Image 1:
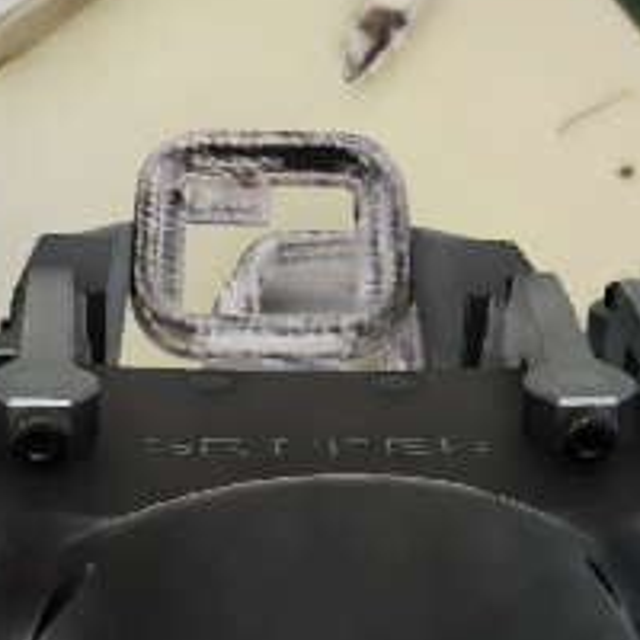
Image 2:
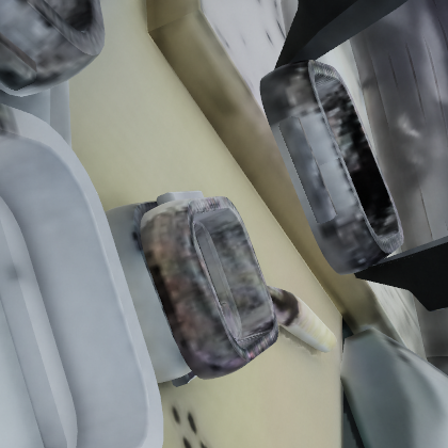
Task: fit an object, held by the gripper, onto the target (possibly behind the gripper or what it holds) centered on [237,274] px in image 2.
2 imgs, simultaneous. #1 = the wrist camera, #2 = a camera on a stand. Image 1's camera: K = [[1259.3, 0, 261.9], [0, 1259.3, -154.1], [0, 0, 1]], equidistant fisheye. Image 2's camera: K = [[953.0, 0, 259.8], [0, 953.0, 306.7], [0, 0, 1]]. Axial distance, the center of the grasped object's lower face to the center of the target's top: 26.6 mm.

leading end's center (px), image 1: (270, 256)
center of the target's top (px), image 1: (340, 329)
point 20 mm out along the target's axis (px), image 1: (353, 280)
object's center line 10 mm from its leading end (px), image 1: (272, 231)
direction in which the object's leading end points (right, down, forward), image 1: [-0.04, 0.71, 0.70]
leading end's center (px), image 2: (314, 175)
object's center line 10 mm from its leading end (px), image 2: (352, 158)
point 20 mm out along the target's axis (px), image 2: (311, 247)
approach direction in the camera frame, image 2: [-0.91, 0.32, 0.28]
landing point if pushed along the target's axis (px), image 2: (215, 213)
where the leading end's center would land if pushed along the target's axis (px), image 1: (259, 323)
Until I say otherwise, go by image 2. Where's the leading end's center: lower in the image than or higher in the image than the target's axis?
higher
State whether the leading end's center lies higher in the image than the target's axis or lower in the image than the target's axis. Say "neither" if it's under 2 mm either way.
higher
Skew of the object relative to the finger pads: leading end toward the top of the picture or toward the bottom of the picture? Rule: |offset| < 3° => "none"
none
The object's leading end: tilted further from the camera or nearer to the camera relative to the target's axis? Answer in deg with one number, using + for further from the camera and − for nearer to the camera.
+4
